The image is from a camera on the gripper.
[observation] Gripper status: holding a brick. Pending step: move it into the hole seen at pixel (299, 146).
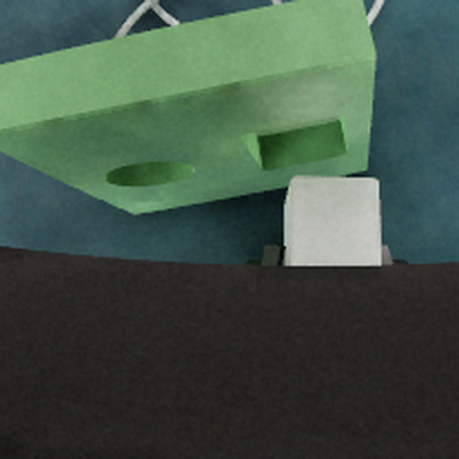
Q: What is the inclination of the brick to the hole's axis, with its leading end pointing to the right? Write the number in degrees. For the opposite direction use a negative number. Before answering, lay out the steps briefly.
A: Leading end at (327, 190)
20 mm back along its center line: (328, 249)
If it were straight, that would be at (340, 248)
The difference has a component of 12.0 px to the left
At about 3.07 px/mm, that's 12.0 / 3.07 = 3.9 mm
Its rear end leans asin(3.9 / 20) = 11° that way, so its leading end points to the right
Final answer: 11

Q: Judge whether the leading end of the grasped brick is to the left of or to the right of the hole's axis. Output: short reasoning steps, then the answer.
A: Leading end at (327, 190), hole at (299, 146)
Gap along the axis ≈ 10.2 mm
Pushed straight in, it lands at (321, 161)
Its miss has a component of 18.6 px to the right
Scale that way ≈ 3.14 px/mm
Offset = 18.6 / 3.14 = 5.9 mm
Final answer: Right

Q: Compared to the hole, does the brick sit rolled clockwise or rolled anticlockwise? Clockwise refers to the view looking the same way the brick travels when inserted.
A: Clockwise

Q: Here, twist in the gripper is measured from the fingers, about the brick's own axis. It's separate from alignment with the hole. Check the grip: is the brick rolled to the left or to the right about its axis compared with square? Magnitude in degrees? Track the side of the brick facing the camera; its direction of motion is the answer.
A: 5 degrees right

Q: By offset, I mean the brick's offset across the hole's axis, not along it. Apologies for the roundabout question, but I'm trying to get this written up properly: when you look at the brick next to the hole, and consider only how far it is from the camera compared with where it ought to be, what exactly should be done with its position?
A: Move it closer to the camera

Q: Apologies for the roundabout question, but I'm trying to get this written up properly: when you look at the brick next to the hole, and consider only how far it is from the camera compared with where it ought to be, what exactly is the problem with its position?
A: It's too far from the camera

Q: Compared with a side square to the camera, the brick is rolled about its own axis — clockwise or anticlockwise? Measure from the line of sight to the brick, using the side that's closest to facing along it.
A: Clockwise

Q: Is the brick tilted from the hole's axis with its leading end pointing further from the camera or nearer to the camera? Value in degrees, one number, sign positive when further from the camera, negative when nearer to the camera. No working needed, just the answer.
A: 2

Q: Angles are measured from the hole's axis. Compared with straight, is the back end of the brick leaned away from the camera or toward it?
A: Toward the camera

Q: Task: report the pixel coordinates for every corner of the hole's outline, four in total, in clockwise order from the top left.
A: (238, 135), (344, 114), (347, 154), (263, 171)

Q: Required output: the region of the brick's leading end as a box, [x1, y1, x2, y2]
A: [284, 174, 379, 202]

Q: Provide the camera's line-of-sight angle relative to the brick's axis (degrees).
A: 78

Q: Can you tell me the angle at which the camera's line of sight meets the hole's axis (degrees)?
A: 75

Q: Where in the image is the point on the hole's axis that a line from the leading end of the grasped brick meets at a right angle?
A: (305, 179)

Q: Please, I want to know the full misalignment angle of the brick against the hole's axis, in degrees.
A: 11
